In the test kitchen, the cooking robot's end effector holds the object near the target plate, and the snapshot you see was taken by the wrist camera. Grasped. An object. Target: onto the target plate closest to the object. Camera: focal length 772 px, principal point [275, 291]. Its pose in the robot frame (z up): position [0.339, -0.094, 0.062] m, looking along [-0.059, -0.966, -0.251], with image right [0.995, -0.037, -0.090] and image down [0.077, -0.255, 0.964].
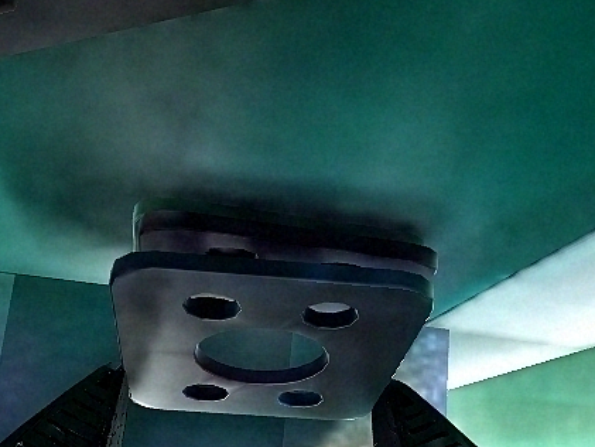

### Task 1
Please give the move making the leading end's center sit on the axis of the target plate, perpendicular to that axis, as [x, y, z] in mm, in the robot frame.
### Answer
[0.1, -7.1, 0.0]

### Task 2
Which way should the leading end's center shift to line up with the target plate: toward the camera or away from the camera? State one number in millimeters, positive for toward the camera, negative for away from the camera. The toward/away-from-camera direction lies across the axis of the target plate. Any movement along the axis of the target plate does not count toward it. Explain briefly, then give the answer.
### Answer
Leading end at [261, 344], target plate at [270, 288]
Gap along the axis ≈ 12.6 mm
Pushed straight on, it lands at [268, 278]
Its miss has a component of 9.6 px toward the camera
Scale that way ≈ 1.35 px/mm
Offset = 9.6 / 1.35 = 7.1 mm
Answer: -7.1

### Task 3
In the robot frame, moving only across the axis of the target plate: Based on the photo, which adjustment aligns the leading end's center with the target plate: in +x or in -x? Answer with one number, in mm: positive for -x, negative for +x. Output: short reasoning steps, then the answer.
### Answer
Move right ≈ 0.6 mm, along [1.00, -0.07, 0.00]
Move away from the camera ≈ 7.1 mm, along [-0.07, -1.00, 0.00]
x: 0.6 × 1.0 + 7.1 × -0.07 = 0.1 mm
Answer: -0.1

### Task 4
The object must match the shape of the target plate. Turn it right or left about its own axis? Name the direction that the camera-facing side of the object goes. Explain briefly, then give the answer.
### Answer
Across its leading end, its midline runs from [120, 334] to [398, 353]
Matched to the target plate, that would run from [120, 329] to [396, 358]
So it's rolled about 4° left
Answer: Right

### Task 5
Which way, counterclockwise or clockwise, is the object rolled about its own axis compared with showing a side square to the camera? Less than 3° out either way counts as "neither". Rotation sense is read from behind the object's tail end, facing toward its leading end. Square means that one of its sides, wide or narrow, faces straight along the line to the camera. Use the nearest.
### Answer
Clockwise

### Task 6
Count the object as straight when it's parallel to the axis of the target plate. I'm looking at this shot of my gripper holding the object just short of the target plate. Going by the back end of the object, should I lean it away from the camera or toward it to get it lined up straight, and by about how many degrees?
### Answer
Away from the camera, 15°

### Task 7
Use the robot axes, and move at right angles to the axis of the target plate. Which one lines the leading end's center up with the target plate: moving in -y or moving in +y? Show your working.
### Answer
Move right ≈ 0.6 mm, along [1.00, -0.07, 0.00]
Move away from the camera ≈ 7.1 mm, along [-0.07, -1.00, 0.00]
y: 0.6 × -0.07 + 7.1 × -1.0 = -7.1 mm
Answer: -y

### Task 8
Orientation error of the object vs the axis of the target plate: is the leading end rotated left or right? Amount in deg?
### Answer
Left, 3°

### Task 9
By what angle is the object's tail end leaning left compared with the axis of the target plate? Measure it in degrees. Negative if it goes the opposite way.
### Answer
-3

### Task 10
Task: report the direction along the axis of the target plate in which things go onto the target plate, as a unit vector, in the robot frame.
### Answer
[0.00, 0.00, -1.00]

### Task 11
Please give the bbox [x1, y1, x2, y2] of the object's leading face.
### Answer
[107, 246, 445, 410]

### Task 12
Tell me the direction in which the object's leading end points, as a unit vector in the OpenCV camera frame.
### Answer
[0.03, -0.87, 0.50]
